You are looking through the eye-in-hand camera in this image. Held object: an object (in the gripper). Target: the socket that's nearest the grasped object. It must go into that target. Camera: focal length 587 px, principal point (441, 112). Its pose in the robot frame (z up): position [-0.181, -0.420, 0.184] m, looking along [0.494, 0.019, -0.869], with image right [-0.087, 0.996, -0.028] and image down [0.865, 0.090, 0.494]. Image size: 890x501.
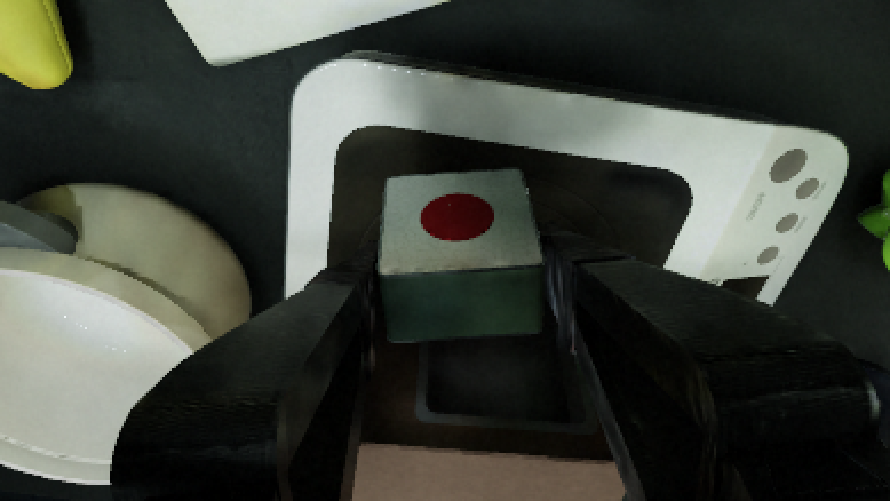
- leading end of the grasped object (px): (461, 280)
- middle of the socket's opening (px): (501, 348)
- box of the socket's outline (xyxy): [425, 286, 588, 424]
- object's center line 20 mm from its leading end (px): (457, 221)
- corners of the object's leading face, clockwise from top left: (393, 237), (521, 228), (545, 334), (386, 345)
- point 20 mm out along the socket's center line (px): (512, 294)
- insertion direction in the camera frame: [-0.09, 0.86, 0.49]
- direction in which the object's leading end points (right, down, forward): [0.06, 0.87, 0.48]
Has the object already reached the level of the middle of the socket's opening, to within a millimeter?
no
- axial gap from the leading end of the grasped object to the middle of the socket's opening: 13.4 mm
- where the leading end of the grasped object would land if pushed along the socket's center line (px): (456, 315)
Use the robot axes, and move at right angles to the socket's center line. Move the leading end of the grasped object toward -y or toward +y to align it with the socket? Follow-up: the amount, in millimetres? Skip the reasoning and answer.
+y, 12.1 mm
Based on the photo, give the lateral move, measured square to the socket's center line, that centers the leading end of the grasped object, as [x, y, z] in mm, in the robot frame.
[0.0, 12.1, 9.4]
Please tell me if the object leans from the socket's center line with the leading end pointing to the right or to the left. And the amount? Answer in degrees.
right, 9°
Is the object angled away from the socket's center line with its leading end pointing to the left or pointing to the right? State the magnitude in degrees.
right, 9°
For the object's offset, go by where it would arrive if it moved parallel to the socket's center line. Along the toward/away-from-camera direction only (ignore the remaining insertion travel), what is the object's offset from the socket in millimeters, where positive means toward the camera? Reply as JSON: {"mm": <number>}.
{"mm": -7.3}
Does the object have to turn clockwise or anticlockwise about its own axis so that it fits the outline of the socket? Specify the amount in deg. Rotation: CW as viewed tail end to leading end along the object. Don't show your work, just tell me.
clockwise, 3°
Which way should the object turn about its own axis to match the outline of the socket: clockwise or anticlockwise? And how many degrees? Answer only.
clockwise, 3°
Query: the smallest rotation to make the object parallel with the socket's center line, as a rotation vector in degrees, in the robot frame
[0, 0, -9]
